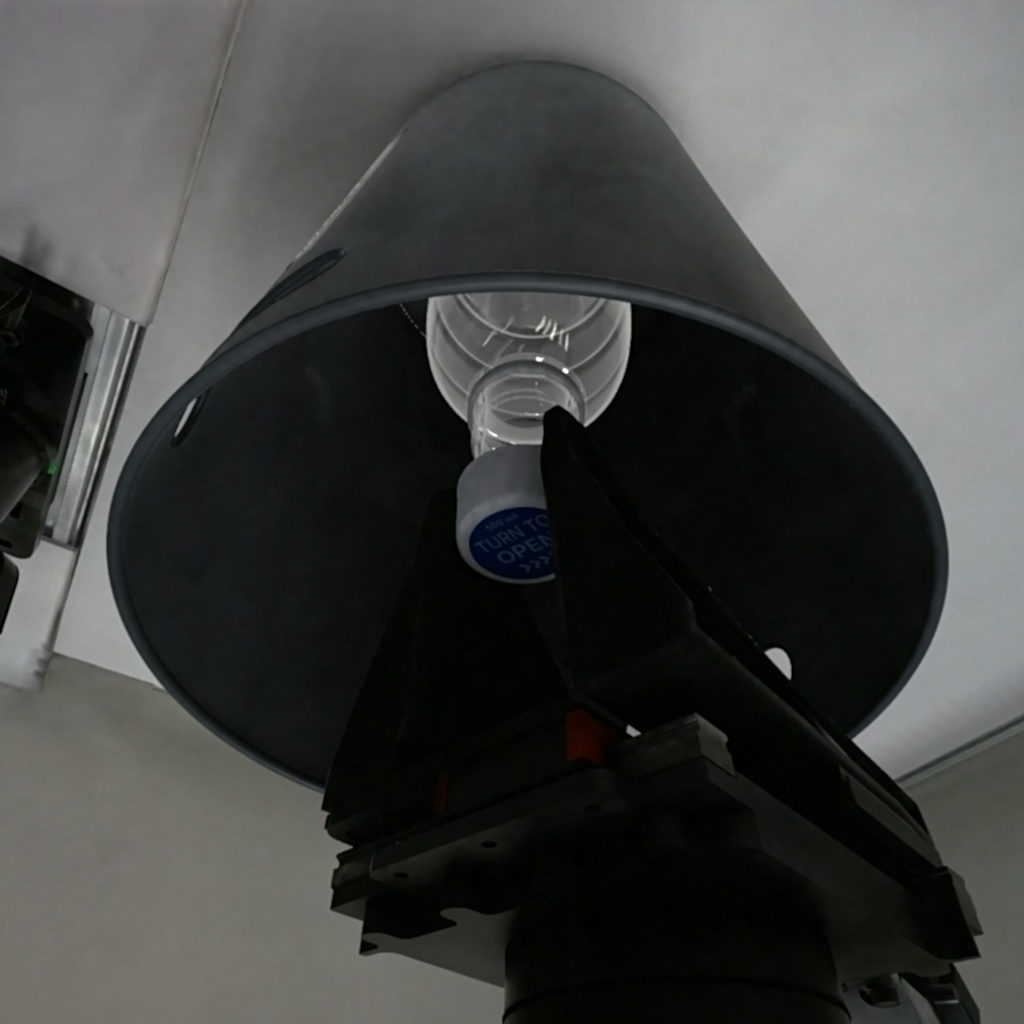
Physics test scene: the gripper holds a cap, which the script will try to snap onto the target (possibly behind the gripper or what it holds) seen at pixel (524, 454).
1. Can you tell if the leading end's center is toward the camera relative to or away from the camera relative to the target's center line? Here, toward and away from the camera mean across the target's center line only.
away
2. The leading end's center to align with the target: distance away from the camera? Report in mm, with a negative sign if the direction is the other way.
-2.0
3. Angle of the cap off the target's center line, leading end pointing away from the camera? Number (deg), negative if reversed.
-4
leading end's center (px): (522, 493)
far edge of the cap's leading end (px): (520, 536)
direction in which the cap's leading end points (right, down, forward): [-0.01, -0.72, 0.69]
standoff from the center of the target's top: 12.4 mm
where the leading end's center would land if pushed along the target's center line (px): (523, 460)
